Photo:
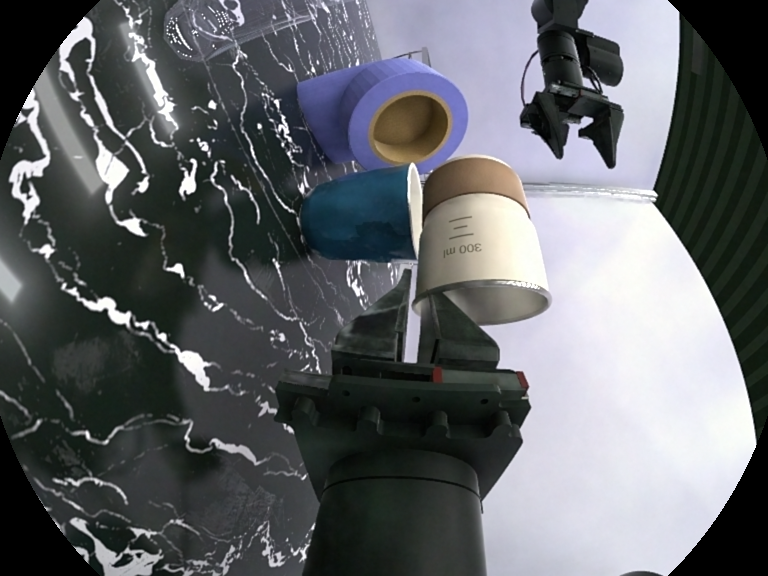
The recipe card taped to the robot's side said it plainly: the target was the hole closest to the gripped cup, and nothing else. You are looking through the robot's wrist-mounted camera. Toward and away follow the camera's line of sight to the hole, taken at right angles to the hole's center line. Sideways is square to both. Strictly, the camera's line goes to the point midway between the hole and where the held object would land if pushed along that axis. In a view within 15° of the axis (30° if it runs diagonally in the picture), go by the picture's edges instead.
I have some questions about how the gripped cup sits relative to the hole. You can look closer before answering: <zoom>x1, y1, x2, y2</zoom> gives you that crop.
<zoom>250, 0, 660, 410</zoom>
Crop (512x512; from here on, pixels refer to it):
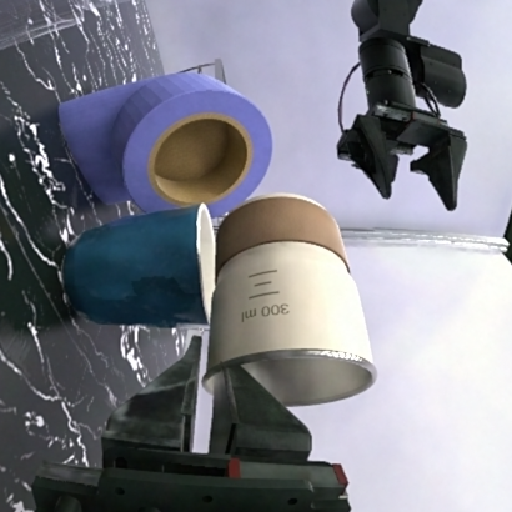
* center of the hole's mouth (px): (202, 162)
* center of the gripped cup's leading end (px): (276, 233)
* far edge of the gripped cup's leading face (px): (294, 264)
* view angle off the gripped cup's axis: 49°
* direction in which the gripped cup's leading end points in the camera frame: [0.07, -0.94, 0.34]
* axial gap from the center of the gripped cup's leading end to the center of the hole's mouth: 89.0 mm
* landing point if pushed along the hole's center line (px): (215, 156)

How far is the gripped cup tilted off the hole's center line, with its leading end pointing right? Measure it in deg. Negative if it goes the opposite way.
22

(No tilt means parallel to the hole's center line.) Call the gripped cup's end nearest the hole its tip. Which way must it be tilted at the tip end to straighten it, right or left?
left

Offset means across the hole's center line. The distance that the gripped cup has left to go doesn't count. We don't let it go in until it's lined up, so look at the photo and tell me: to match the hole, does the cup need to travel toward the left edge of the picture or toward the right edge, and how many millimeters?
Toward the left edge, 9.9 mm
